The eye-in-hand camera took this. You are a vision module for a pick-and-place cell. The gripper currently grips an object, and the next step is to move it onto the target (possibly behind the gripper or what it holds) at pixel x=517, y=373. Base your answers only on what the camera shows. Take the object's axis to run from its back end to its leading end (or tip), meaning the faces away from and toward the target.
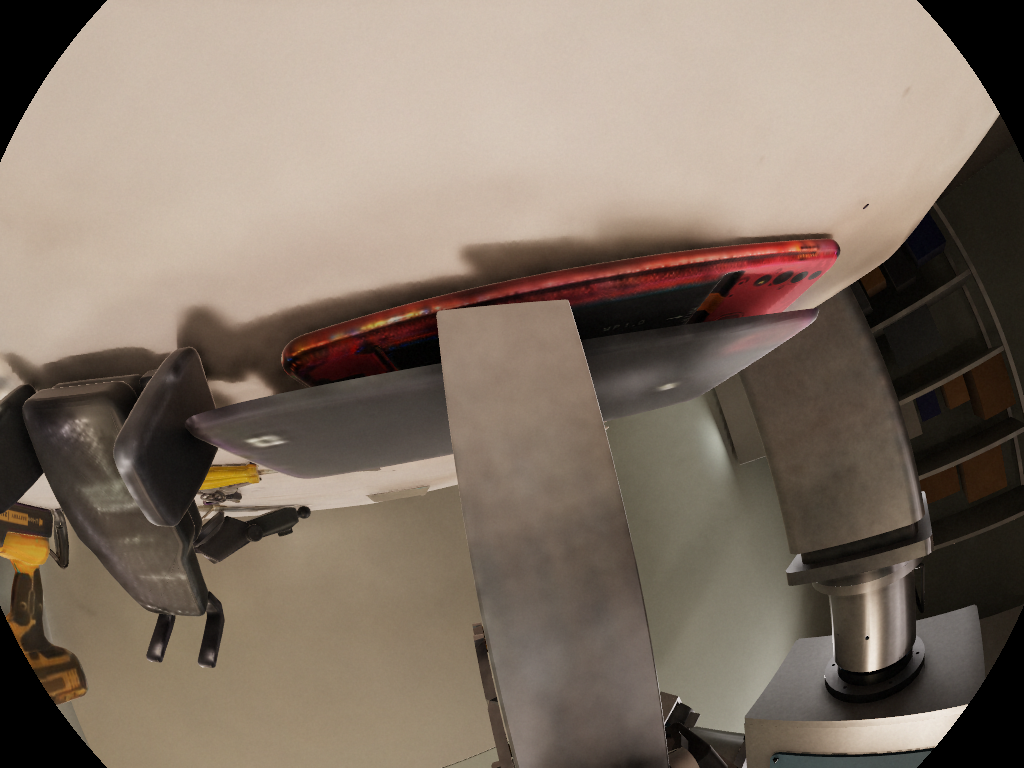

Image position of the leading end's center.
(529, 407)
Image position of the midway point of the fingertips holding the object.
(480, 363)
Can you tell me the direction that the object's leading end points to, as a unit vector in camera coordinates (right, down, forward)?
[-0.23, -0.92, 0.31]
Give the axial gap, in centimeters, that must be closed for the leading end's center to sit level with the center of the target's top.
1.2 cm
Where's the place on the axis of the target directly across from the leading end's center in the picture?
(527, 411)
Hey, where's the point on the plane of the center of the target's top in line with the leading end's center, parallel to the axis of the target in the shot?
(519, 369)
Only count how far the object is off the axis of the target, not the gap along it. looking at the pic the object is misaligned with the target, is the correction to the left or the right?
to the left
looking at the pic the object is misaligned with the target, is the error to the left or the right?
to the right
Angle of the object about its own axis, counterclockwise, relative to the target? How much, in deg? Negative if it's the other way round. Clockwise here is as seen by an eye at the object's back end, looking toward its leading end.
-7
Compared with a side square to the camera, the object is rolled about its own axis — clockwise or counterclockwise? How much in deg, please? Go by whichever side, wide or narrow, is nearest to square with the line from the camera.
Clockwise, 12 degrees
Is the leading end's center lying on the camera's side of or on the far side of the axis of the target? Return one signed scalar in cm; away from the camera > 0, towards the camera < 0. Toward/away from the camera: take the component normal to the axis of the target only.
-0.3
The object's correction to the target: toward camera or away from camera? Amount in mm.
Away from camera, 3 mm.
